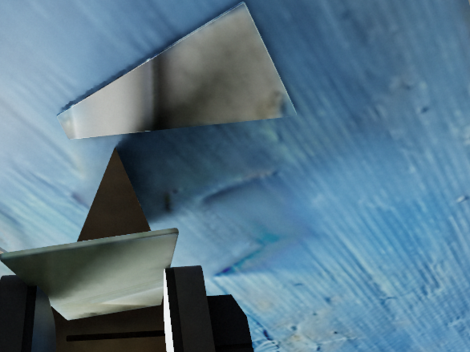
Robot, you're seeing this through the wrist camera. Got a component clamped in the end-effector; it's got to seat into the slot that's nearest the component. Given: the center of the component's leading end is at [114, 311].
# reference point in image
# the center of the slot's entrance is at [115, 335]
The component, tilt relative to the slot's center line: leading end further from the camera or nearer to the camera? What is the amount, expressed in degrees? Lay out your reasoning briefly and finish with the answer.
If it were straight, the component would be seen about 34° from end-on
It's seen about 8° from end-on
Its tail end leans 34 - 8 = 26° nearer to the camera, so its leading end points further from the camera
Answer: 26 deg further
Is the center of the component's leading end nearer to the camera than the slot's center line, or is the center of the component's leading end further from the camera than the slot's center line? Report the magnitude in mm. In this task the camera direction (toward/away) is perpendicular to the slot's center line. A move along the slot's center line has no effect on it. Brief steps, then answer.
Leading end at [114, 311], slot at [115, 335]
Gap along the axis ≈ 5.2 mm
Pushed straight in, it lands at [115, 322]
Its miss has a component of 13.6 px further from the camera
Scale that way ≈ 3.27 px/mm
Offset = 13.6 / 3.27 = 4.2 mm
Answer: 4.2 mm further
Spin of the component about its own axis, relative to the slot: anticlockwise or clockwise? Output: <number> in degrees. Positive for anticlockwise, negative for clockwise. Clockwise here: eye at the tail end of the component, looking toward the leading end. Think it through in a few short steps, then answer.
Across its leading end, its midline runs from [68, 318] to [159, 303]
Matched to the slot, that would run from [67, 313] to [160, 309]
So it's rolled about 7° anticlockwise
Answer: 7
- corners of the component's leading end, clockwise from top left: [67, 316], [159, 301], [160, 305], [68, 320]
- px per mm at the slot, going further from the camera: 3.3
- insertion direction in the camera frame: [0.01, 0.60, 0.80]
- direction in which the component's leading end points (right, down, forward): [-0.04, 0.20, 0.98]
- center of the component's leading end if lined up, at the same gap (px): [114, 325]
